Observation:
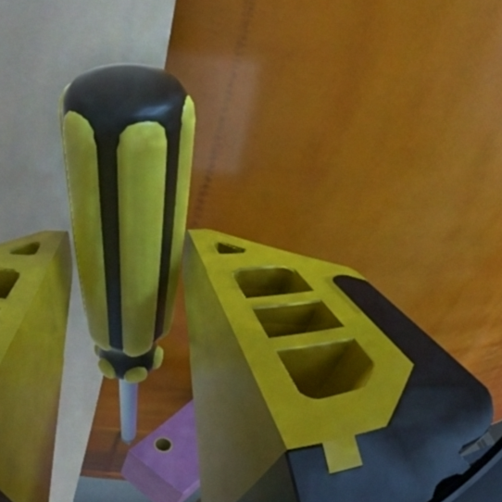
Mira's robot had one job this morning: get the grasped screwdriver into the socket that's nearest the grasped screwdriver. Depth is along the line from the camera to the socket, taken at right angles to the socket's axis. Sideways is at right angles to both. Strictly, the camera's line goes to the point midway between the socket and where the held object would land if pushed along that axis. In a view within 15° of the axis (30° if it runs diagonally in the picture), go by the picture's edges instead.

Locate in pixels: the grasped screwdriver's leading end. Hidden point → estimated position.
(128, 443)

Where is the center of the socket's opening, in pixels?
(163, 444)

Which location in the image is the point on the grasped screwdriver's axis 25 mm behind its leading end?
(128, 424)

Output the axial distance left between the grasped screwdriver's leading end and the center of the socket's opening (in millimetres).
4.5 mm

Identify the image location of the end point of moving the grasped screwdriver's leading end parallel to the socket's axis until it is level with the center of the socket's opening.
(127, 448)

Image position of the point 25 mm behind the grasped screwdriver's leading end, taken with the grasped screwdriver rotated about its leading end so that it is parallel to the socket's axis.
(138, 414)

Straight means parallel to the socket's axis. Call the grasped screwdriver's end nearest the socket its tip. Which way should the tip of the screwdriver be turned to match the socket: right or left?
Left

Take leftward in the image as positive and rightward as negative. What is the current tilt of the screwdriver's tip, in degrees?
-4°

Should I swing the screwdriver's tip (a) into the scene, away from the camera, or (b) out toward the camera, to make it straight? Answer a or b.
b

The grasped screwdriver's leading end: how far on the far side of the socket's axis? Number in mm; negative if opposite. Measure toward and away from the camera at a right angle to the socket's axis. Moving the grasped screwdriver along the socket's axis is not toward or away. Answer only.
-7.6

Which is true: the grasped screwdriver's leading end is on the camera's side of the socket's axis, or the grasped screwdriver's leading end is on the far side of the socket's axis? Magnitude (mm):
Camera's side, 7.6 mm

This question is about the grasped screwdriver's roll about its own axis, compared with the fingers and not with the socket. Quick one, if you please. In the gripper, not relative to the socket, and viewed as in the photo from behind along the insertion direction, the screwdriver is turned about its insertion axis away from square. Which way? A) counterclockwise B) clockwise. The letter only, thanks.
B

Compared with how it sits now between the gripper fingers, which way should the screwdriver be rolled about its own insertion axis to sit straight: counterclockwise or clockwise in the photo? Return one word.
counterclockwise
